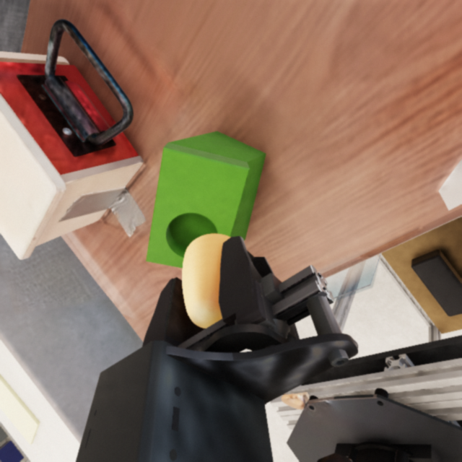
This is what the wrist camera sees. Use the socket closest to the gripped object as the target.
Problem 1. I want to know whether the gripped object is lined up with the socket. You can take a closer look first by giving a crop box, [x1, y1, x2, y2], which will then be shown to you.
[90, 120, 320, 350]
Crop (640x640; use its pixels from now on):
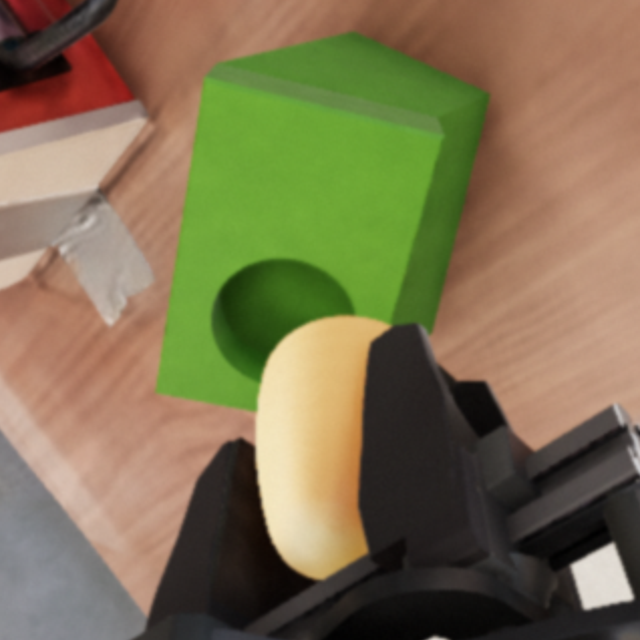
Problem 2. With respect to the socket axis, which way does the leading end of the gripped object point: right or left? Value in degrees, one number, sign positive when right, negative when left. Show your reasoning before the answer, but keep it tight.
Leading end at [352, 391]
30 mm back along its center line: [333, 496]
If it were straight, that would be at [352, 488]
The difference has a component of 17.8 px left
At about 6.2 px/mm, that's 17.8 / 6.2 = 2.9 mm
Its rear end leans asin(2.9 / 30) = 6° that way, so its leading end points right
Answer: 6
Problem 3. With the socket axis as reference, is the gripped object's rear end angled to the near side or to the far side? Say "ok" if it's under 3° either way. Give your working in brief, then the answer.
Leading end at [352, 391]
30 mm back along its center line: [333, 496]
If it were straight, that would be at [352, 488]
The difference has a component of 10.0 px to the far side
At about 5.01 px/mm, that's 10.0 / 5.01 = 2.0 mm
Its rear end leans asin(2.0 / 30) = 4° that way, so its leading end points to the near side
Answer: Far side
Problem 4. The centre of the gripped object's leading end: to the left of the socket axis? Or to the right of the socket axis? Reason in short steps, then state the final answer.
Leading end at [352, 391], socket at [284, 324]
Gap along the axis ≈ 49.7 mm
Pushed straight in, it lands at [353, 287]
Its miss has a component of 65.3 px right
Scale that way ≈ 4.02 px/mm
Offset = 65.3 / 4.02 = 16.2 mm
Answer: Right
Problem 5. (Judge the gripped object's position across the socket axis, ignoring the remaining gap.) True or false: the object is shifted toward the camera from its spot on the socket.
True
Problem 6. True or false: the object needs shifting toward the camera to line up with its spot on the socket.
False
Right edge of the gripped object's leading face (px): [441, 403]
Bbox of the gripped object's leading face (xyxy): [264, 313, 442, 462]
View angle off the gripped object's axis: 35°
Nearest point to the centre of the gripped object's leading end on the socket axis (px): [265, 437]
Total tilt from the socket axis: 7°
